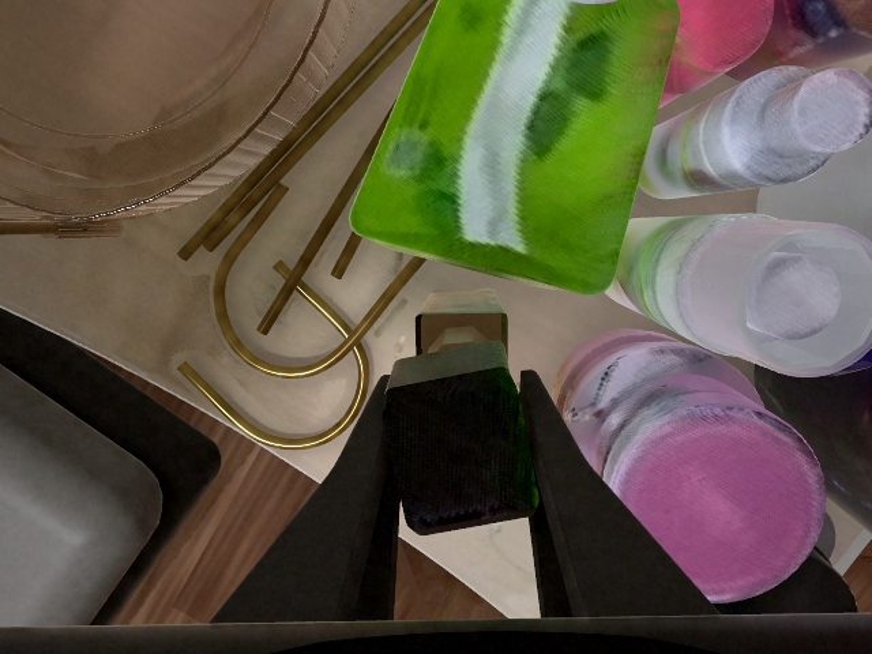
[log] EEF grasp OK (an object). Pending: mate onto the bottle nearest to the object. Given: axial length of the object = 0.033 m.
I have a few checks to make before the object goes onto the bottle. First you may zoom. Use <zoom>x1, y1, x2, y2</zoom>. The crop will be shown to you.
<zoom>350, 290, 560, 500</zoom>
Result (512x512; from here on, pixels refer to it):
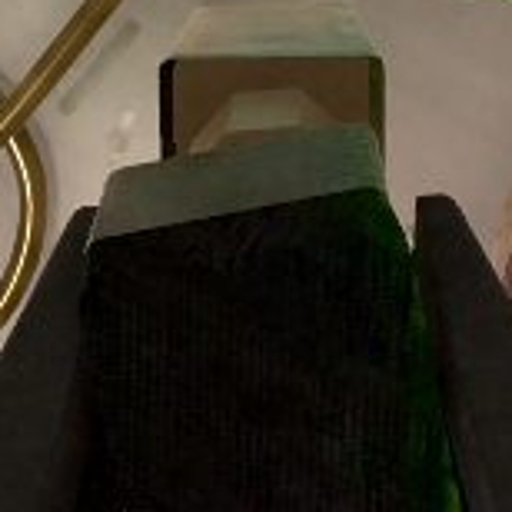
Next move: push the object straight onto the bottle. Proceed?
Yes. It's lined up and straight, so push it straight on.
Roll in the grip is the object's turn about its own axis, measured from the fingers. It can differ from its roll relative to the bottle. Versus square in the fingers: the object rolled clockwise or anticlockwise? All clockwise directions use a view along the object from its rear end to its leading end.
anticlockwise
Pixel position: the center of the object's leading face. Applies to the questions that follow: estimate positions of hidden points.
(266, 293)
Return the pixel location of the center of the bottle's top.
(271, 216)
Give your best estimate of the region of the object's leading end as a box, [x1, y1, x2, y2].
[101, 118, 429, 462]
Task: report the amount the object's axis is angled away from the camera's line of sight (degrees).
16
